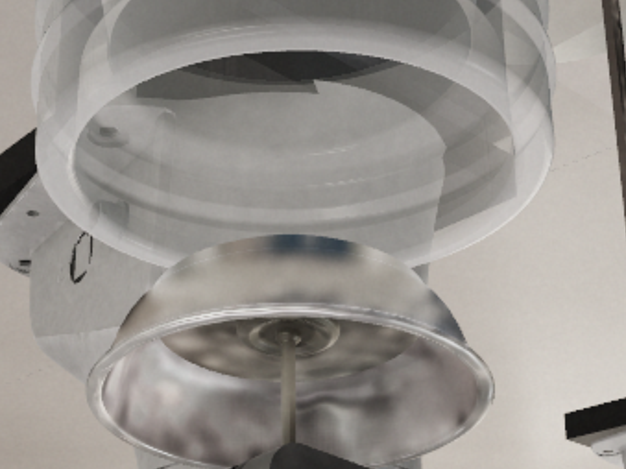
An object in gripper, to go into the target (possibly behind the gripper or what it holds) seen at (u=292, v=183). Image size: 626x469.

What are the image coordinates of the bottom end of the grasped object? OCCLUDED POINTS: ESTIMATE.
x=288, y=295
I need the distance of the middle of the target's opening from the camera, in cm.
14.8 cm
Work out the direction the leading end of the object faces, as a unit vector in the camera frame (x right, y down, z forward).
[0.02, -0.91, 0.42]
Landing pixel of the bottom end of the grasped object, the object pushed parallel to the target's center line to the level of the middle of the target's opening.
x=287, y=203
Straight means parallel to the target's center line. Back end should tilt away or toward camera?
away
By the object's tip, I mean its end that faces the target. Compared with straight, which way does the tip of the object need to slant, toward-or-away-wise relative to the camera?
Toward the camera
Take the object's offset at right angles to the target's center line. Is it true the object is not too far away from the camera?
No
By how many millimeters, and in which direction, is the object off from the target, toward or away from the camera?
5 mm away from the camera
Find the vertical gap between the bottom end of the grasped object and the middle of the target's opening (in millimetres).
13
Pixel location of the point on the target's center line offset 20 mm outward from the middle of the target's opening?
x=293, y=336
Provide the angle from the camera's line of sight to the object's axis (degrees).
61
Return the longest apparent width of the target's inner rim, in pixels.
443
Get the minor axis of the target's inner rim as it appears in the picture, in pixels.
218
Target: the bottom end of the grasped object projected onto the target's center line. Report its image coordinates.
x=293, y=277
